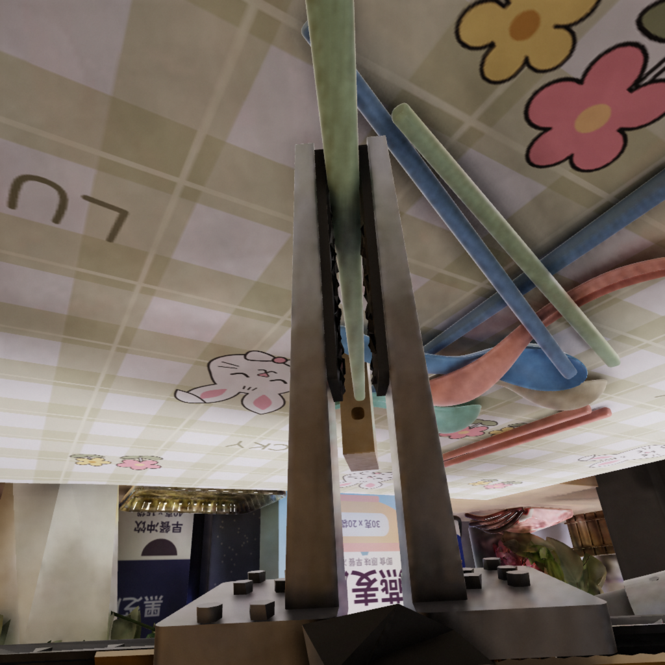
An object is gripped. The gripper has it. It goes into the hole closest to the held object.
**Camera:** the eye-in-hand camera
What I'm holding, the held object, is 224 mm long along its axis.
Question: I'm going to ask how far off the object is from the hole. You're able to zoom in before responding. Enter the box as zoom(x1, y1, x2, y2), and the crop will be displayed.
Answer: zoom(290, 350, 390, 450)
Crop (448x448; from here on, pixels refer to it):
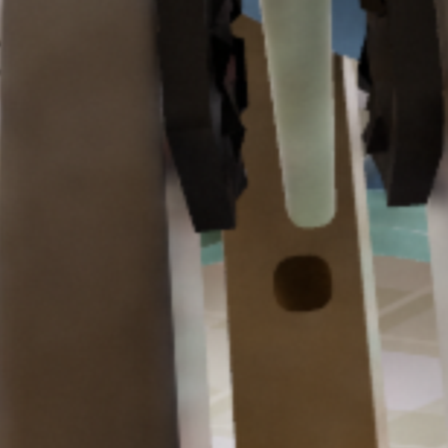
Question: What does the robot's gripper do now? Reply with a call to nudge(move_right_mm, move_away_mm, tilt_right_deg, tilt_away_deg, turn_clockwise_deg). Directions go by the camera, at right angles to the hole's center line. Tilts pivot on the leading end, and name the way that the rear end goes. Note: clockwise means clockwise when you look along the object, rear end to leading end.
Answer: nudge(-2.9, -1.5, -3, 1, 0)
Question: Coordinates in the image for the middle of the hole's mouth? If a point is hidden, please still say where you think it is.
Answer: [302, 283]
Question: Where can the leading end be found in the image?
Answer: [311, 208]
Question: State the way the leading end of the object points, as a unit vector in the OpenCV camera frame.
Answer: [0.08, 0.46, 0.88]
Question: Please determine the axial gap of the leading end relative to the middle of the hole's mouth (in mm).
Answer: 17.7
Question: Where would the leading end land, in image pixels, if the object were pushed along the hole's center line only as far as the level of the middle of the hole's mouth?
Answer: [325, 264]
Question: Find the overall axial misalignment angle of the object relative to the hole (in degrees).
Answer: 3
